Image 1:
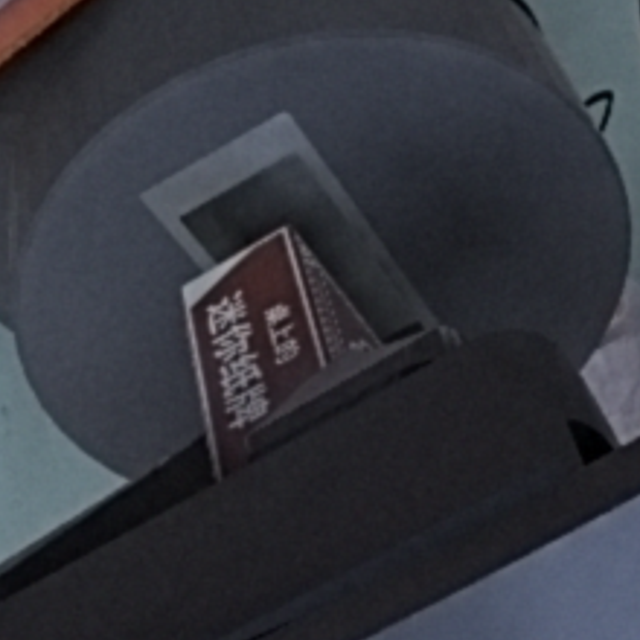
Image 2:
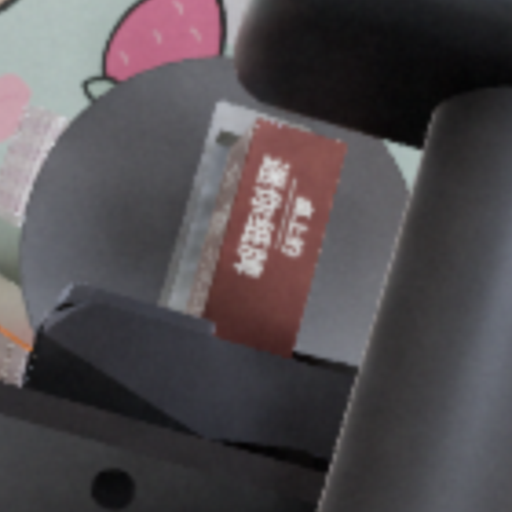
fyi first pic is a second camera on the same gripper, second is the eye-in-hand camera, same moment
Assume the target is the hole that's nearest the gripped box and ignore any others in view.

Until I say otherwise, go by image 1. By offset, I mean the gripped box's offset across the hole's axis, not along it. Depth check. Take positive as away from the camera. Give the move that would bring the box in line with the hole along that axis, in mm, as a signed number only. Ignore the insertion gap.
+6.5
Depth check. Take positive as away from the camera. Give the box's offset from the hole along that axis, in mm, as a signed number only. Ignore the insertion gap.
-6.5
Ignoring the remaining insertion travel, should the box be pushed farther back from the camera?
Yes.
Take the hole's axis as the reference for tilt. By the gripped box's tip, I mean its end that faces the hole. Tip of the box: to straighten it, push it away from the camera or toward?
Toward
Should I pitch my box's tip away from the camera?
No.
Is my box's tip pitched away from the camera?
Yes.
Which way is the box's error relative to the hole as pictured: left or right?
Left
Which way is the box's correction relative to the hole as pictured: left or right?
Right
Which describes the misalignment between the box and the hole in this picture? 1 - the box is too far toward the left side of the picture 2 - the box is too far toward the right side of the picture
1
